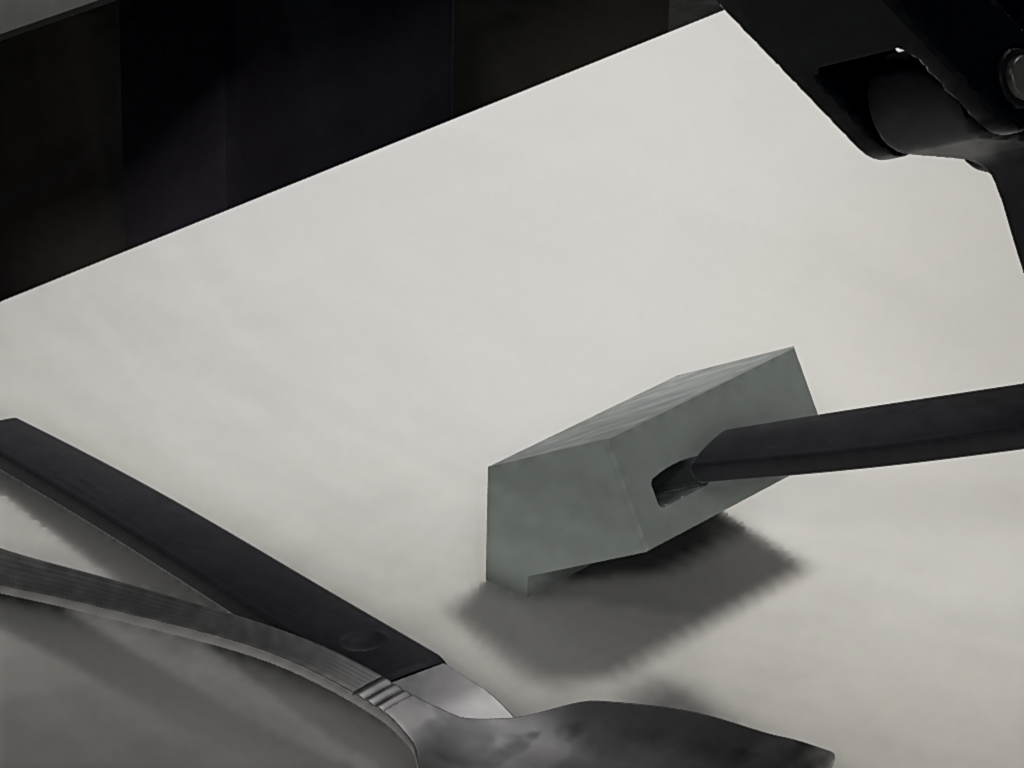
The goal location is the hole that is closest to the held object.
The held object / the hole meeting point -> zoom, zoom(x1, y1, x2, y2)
zoom(550, 280, 890, 620)
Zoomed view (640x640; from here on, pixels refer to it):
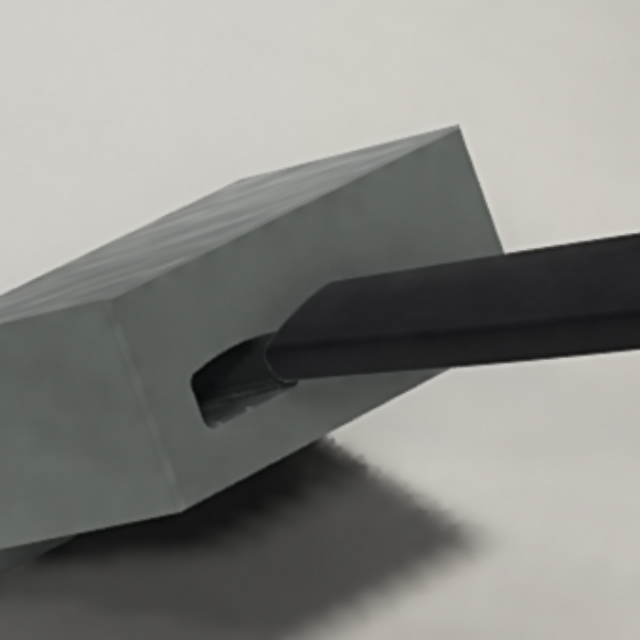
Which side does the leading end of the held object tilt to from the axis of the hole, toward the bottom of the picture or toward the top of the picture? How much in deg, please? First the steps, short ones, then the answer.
Leading end at (294, 331)
30 mm back along its center line: (573, 294)
If it were straight, that would be at (582, 265)
The difference has a component of 26.4 px toward the bottom of the picture
At about 13.53 px/mm, that's 26.4 / 13.53 = 2.0 mm
Its back end leans asin(2.0 / 30) = 4° that way, so its leading end points toward the top of the picture
Answer: 4° up
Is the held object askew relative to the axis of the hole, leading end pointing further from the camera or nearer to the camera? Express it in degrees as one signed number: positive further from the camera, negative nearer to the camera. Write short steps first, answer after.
Leading end at (294, 331)
30 mm back along its center line: (573, 294)
If it were straight, that would be at (582, 265)
The difference has a component of 14.6 px nearer to the camera
At about 8.9 px/mm, that's 14.6 / 8.9 = 1.6 mm
Its back end leans asin(1.6 / 30) = 3° that way, so its leading end points further from the camera
Answer: 3
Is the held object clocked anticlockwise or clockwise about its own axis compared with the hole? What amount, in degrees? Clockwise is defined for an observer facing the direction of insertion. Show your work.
Across its leading end, its midline runs from (283, 311) to (306, 351)
Matched to the hole, that would run from (287, 308) to (302, 354)
So it's rolled about 16° anticlockwise
Answer: 16° anticlockwise
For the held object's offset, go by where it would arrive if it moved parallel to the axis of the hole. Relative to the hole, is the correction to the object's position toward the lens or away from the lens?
Away from the lens
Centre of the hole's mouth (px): (244, 376)
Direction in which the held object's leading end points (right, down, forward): [-0.65, 0.10, 0.76]
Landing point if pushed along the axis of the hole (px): (211, 350)
